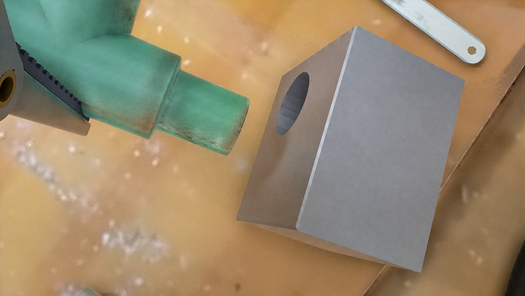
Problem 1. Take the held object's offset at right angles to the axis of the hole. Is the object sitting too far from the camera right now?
No

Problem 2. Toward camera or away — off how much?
8.7 mm toward the camera.

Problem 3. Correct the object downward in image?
No

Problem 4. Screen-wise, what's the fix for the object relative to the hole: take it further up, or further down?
Take it further up on the screen.

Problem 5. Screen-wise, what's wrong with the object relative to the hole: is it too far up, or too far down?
It's too far down on the screen.

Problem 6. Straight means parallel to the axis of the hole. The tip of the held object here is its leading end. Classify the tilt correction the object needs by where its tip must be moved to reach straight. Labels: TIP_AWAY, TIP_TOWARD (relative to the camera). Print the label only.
TIP_AWAY
